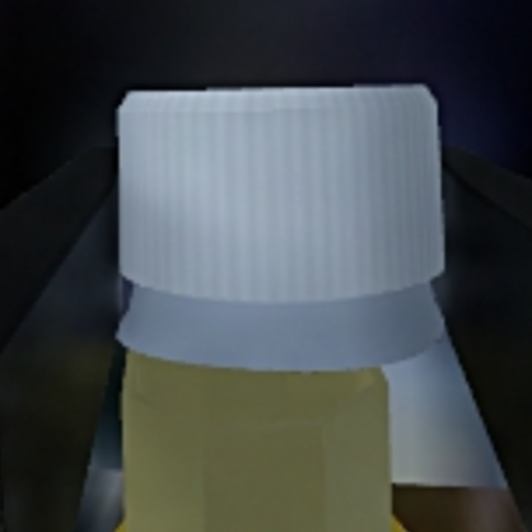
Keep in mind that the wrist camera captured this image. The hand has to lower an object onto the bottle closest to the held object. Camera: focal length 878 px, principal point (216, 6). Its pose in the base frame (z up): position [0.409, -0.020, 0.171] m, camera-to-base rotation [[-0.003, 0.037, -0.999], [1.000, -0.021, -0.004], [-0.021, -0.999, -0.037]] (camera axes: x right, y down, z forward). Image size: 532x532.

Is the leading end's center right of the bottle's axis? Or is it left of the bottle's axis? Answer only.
Right
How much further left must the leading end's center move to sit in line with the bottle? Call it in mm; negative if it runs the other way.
3.5
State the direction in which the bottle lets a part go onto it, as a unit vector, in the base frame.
[0.00, 0.00, -1.00]
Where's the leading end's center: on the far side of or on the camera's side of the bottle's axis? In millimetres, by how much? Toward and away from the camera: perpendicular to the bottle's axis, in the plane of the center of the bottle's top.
0.3 mm to the camera's side
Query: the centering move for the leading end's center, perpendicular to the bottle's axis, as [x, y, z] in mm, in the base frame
[-0.4, -3.5, 0.0]
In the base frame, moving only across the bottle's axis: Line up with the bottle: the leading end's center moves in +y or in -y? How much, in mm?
3.5 mm -y
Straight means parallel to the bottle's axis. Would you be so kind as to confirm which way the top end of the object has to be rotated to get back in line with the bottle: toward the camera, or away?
Toward
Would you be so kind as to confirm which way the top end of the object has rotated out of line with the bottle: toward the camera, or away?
Away
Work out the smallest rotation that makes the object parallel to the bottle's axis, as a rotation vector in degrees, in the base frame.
[0, 8, 0]
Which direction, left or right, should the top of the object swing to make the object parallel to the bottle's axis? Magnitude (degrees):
0 degrees
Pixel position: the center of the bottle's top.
(252, 364)
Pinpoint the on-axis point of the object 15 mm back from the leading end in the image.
(278, 187)
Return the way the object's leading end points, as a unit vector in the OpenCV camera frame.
[0.02, 1.00, -0.09]
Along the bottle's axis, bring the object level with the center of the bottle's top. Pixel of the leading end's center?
(282, 365)
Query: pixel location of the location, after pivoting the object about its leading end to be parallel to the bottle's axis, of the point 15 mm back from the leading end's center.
(279, 190)
